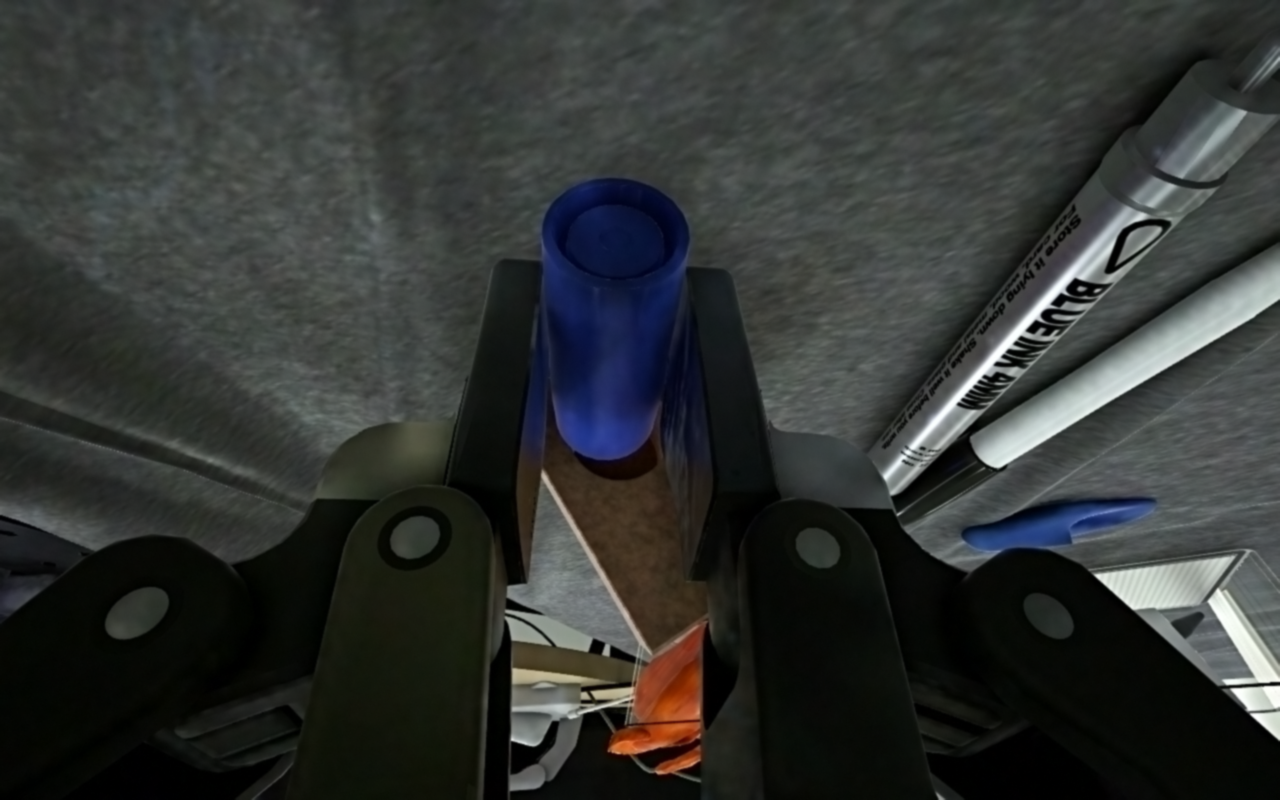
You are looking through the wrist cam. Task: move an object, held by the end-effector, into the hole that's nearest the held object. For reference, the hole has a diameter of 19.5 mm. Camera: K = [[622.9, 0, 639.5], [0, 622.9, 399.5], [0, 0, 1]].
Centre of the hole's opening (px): (619, 429)
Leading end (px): (605, 416)
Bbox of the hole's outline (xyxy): [567, 380, 670, 480]
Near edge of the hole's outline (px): (615, 480)
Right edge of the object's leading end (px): (654, 420)
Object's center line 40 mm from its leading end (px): (614, 266)
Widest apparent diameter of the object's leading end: 98 px
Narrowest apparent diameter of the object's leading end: 87 px
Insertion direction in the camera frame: [-0.07, 0.31, 0.95]
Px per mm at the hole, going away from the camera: 5.1
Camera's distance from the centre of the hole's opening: 11.7 cm
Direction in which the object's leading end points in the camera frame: [-0.08, 0.47, 0.88]
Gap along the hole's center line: 8.3 mm
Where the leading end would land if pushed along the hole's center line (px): (604, 428)
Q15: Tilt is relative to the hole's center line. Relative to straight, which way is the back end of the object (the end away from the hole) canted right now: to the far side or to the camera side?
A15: Far side
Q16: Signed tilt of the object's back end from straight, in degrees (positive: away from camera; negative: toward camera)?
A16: +10°
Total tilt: 10°
